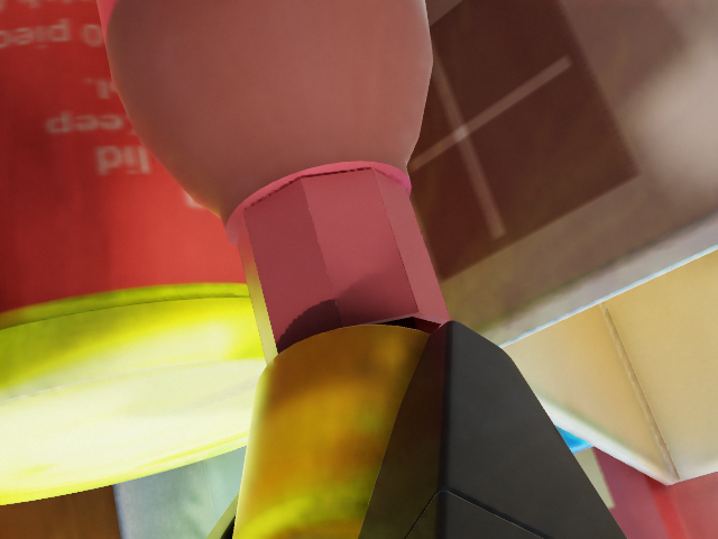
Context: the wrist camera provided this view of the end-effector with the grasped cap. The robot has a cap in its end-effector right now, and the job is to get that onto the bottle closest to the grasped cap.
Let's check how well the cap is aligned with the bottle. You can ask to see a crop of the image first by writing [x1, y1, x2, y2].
[80, 139, 480, 539]
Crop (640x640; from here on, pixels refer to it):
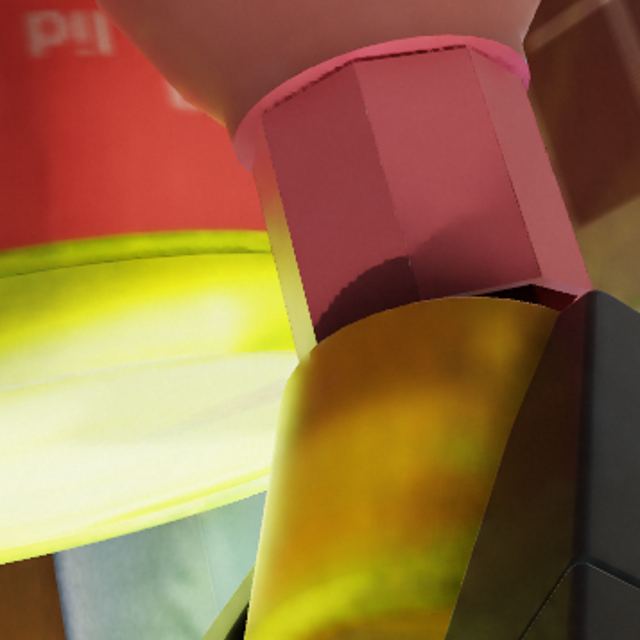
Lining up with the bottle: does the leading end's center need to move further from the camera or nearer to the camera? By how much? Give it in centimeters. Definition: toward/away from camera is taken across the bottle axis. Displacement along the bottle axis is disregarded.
0.4 cm further
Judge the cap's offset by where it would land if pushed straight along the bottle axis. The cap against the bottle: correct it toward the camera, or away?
away
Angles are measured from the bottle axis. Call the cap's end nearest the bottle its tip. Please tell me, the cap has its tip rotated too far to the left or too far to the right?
Too far to the right.
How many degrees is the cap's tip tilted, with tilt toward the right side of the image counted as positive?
14°
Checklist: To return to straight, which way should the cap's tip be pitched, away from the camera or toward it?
The tip should be pitched 27° toward the camera.
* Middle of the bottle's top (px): (448, 337)
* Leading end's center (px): (473, 407)
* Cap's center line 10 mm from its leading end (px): (472, 506)
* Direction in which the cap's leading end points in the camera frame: [0.03, -0.70, 0.71]
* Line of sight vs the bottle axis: 76 degrees
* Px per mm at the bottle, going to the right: 10.6
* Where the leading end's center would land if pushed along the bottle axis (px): (450, 326)
